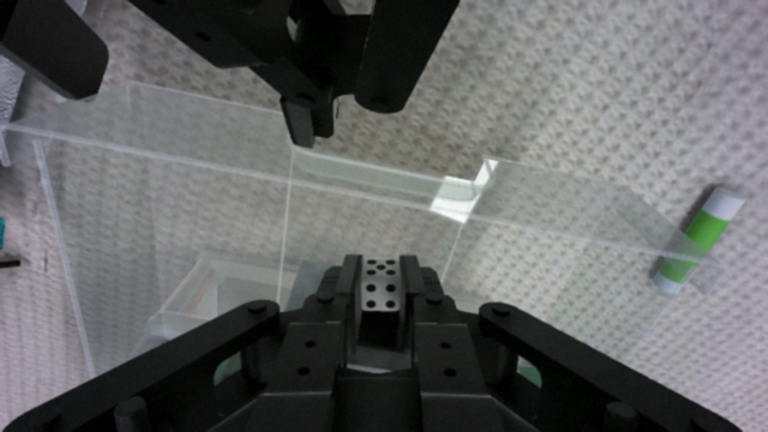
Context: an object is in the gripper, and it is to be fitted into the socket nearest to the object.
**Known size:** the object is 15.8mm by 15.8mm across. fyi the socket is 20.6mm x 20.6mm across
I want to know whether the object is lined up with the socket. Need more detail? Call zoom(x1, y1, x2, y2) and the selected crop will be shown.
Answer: zoom(320, 240, 440, 360)
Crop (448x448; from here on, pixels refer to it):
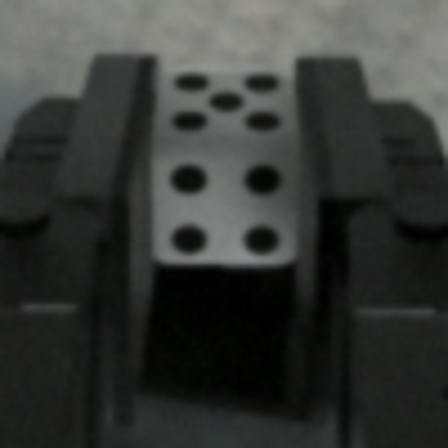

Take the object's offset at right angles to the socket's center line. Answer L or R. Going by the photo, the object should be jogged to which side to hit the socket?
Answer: R

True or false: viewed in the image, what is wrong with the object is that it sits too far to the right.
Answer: False

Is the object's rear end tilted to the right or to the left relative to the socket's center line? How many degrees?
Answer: Left, 13 degrees

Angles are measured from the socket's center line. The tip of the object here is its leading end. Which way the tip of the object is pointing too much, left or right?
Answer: It points too much to the right.

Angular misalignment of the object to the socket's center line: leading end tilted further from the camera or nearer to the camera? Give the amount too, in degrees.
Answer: Nearer, 3 degrees

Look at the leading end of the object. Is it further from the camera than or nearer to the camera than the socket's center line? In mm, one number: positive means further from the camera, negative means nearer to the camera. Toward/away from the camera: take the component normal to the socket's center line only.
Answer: 5.8

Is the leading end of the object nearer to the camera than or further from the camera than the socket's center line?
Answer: Further
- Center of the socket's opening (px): [213, 316]
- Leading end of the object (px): [225, 226]
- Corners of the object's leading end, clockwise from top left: [157, 183], [294, 184], [299, 272], [150, 271]
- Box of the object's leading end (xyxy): [150, 183, 299, 272]
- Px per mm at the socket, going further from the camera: 6.7
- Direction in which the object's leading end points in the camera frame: [-0.01, 0.91, 0.42]
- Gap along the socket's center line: 7.6 mm
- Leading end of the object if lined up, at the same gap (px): [227, 265]
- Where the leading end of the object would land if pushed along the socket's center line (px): [211, 276]
